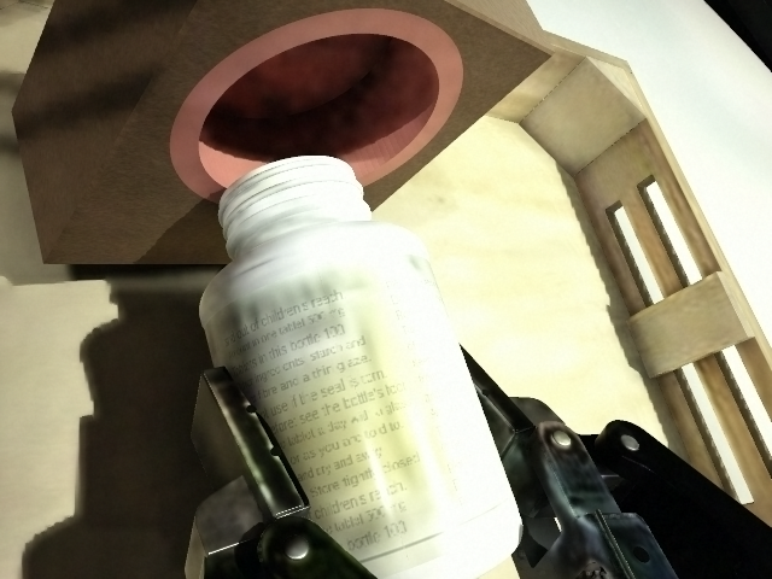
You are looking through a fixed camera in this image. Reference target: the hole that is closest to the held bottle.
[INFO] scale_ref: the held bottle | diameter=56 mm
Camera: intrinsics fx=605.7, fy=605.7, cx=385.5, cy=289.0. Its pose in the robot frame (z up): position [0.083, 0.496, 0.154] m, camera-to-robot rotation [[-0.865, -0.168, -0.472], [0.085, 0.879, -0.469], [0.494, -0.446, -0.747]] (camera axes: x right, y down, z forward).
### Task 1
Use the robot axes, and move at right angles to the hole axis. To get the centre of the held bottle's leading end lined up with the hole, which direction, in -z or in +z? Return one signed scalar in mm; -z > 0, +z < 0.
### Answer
-22
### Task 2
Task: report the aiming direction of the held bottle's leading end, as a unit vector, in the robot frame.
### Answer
[0.31, -0.95, 0.08]
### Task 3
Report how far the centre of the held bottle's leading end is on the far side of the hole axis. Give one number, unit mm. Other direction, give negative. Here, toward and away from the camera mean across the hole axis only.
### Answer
17
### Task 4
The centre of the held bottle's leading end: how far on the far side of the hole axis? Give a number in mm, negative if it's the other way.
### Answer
17
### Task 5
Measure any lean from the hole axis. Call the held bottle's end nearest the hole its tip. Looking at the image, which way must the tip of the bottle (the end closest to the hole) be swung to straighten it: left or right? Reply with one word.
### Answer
left
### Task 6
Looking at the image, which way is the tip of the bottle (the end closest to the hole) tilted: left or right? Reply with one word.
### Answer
right
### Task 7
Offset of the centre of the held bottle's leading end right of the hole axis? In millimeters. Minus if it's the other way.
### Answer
-13
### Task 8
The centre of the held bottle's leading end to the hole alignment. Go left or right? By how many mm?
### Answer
right, 13 mm
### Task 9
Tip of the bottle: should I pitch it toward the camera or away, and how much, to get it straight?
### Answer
Away, 3°
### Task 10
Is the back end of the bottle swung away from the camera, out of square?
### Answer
Yes
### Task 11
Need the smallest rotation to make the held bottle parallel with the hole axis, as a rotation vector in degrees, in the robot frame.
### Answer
[4, 1, 0]
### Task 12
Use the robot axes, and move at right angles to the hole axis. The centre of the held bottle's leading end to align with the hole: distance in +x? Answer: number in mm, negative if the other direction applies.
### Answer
-1
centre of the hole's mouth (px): (324,129)
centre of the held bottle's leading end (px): (288,191)
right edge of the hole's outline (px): (439,87)
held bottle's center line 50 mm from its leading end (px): (346,380)
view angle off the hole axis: 57 deg
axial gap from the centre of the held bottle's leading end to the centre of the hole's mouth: 2 mm
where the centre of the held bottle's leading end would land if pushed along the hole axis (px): (285,183)
